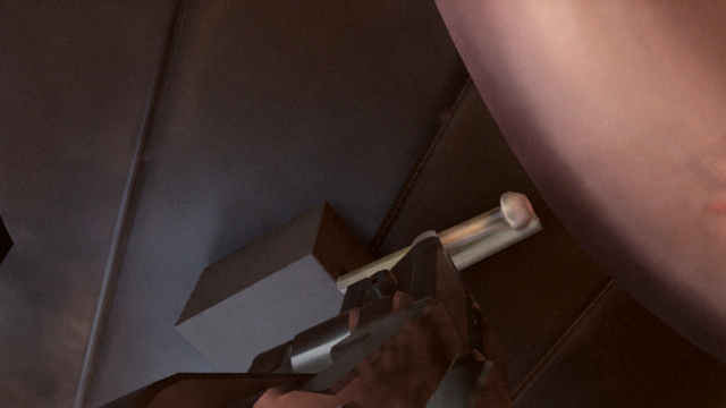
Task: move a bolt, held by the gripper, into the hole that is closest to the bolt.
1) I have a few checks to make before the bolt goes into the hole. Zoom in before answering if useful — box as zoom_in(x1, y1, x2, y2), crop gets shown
zoom_in(270, 200, 410, 340)
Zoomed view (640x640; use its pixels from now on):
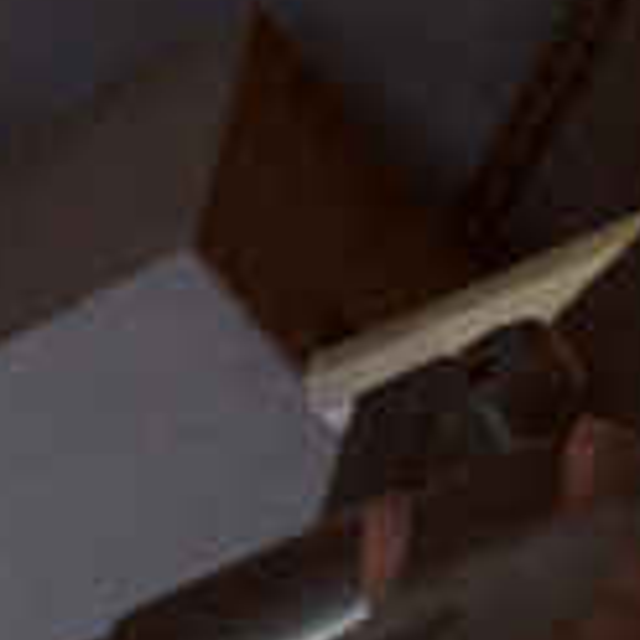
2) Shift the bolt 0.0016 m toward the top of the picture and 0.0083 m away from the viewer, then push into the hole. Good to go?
No. Swing the bolt's rear end 3° toward the top of the picture and 5° away from the viewer, pivoting on its leading end. Then make that move, and push it straight in.
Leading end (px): (327, 395)
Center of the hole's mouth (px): (349, 354)
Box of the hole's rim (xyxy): [319, 308, 378, 401]
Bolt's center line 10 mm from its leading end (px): (466, 335)
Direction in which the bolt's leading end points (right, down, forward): [-0.81, 0.40, 0.42]
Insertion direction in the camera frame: [-0.82, 0.46, 0.34]
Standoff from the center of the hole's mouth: 0.0014 m
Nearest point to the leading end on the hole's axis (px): (367, 345)
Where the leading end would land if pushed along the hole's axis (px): (308, 404)
